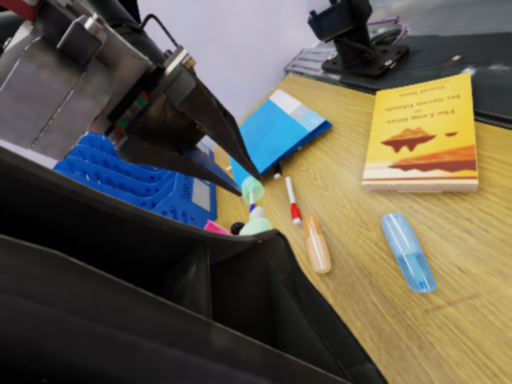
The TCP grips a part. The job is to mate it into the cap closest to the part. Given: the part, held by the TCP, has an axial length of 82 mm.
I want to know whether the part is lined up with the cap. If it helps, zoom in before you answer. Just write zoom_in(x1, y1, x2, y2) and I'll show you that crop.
zoom_in(190, 160, 290, 260)
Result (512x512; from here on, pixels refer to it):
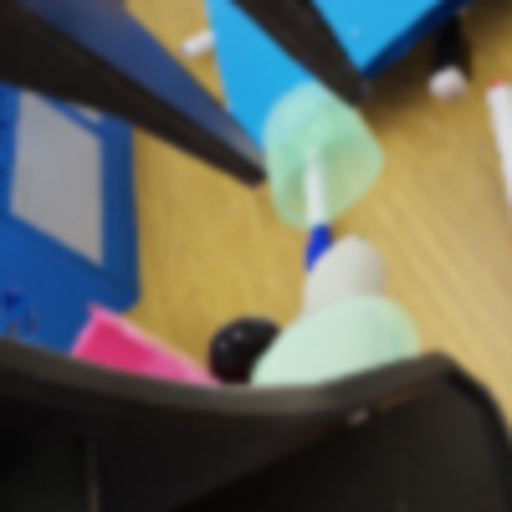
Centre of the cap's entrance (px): (329, 182)
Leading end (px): (351, 240)
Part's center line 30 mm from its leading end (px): (336, 345)
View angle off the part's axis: 29 degrees
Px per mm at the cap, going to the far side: 4.3
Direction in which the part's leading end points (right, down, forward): [0.08, -0.41, 0.91]
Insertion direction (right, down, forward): [-0.19, -0.45, 0.87]
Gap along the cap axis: 3.61 cm
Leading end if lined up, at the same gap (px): (368, 280)
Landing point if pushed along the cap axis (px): (314, 146)

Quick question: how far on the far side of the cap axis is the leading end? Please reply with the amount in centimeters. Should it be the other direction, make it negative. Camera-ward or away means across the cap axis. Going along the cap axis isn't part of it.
-0.89

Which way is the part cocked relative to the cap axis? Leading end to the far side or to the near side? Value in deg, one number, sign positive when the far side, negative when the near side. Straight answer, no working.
+8

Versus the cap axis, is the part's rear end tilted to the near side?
Yes

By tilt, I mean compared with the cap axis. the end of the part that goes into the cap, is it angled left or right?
right

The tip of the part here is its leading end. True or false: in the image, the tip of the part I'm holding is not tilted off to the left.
True
